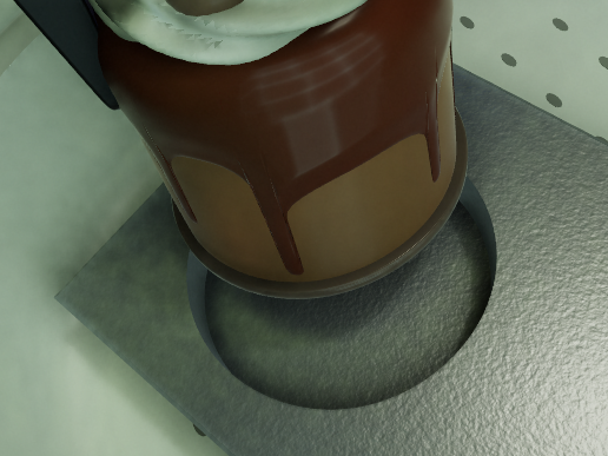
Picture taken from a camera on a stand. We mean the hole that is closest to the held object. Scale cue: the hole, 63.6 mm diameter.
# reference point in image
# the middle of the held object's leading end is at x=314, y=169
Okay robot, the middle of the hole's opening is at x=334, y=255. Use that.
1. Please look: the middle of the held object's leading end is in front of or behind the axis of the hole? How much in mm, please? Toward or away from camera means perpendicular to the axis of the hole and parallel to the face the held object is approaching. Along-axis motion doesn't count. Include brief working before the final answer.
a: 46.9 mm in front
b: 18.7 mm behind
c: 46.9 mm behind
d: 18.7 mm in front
Leading end at x=314, y=169, hole at x=334, y=255
Gap along the axis ≈ 3.7 mm
Pushed straight in, it lands at x=317, y=179
Its miss has a component of 77.6 px away from the viewer
Scale that way ≈ 4.15 px/mm
Offset = 77.6 / 4.15 = 18.7 mm
So: b
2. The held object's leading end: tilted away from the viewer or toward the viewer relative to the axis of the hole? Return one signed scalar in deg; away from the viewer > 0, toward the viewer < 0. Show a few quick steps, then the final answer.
If it were straight, the held object would be seen about 35° from end-on
It's seen about 41° from end-on
Its top leans 41 - 35 = 6° away from the viewer, so its leading end points toward the viewer
So: -6
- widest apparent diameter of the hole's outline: 313 px
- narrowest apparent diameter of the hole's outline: 279 px
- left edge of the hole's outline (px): x=186, y=299
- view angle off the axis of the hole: 28°
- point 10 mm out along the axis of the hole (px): x=327, y=232
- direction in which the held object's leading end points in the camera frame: [0.19, 0.41, 0.89]
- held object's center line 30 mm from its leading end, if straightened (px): x=285, y=65
